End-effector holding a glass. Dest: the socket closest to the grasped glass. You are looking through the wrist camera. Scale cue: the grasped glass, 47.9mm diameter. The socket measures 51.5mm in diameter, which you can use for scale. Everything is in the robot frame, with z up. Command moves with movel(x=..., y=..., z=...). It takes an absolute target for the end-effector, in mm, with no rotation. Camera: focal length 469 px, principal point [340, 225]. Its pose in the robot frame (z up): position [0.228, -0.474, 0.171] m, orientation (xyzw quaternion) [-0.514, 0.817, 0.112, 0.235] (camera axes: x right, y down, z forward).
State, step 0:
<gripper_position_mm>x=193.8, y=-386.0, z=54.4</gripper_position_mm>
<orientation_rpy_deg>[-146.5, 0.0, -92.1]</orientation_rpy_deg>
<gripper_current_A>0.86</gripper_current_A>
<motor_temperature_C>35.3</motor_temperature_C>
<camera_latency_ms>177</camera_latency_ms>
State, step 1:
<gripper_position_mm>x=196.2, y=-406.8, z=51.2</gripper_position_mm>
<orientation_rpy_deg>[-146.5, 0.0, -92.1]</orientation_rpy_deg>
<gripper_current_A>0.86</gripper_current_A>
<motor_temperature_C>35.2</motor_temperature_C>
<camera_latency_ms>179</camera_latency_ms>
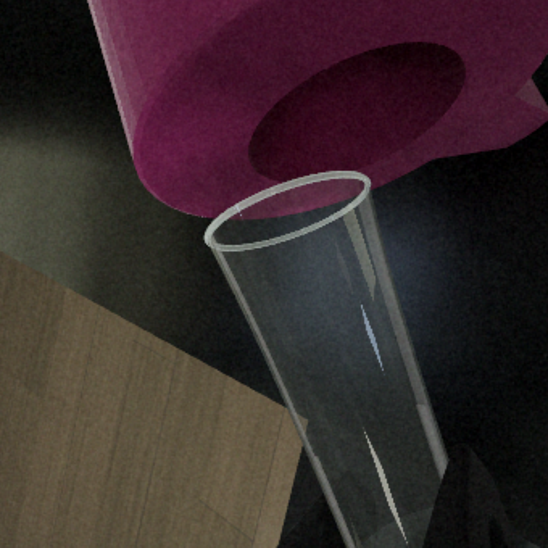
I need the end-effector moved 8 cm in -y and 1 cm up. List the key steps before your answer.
Now at x=196.2, y=-406.8, z=51.2
Move by x=0.0, y=-80.0, z=10.0
x: 196.2 + 0.0 = 196.2
y: -406.8 - 80.0 = -486.8
z: 51.2 + 10.0 = 61.2
Final answer: movel(x=196.2, y=-486.8, z=61.2)
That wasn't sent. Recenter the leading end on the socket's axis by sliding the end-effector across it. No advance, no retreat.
movel(x=196.2, y=-439.9, z=64.1)
